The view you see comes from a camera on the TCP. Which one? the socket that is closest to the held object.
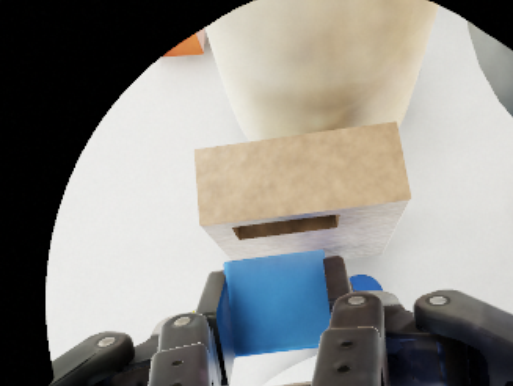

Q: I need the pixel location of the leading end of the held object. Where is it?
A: (272, 258)
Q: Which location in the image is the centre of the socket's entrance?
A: (286, 227)
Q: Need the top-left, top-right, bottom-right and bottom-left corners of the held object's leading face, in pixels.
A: (221, 260), (324, 248), (319, 257), (225, 268)
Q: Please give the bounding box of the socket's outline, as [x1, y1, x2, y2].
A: [230, 213, 339, 240]
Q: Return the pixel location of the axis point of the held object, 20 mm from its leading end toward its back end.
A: (280, 319)
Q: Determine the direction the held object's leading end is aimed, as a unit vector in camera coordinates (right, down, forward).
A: [-0.11, -0.95, 0.29]
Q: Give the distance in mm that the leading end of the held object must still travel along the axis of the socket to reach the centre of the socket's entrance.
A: 11.9 mm
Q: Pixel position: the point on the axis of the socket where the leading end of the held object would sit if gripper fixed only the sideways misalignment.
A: (290, 260)
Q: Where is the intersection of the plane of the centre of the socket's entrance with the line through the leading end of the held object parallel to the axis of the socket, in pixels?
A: (269, 224)
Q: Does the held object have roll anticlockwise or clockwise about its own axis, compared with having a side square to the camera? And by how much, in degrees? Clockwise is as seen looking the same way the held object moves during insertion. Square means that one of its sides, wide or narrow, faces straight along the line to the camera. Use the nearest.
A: 1.6° clockwise
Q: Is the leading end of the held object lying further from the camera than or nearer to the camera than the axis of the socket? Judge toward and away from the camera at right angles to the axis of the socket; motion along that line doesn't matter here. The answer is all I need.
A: nearer
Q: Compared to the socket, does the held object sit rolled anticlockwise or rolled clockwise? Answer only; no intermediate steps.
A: clockwise
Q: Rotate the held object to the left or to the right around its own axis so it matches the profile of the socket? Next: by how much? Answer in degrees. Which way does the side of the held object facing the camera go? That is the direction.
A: 5.2° left
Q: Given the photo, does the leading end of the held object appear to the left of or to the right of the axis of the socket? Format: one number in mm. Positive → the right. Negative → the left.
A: -5.9
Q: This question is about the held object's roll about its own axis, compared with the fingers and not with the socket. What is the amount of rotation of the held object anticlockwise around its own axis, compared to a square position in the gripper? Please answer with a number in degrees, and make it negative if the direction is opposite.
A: -5.8
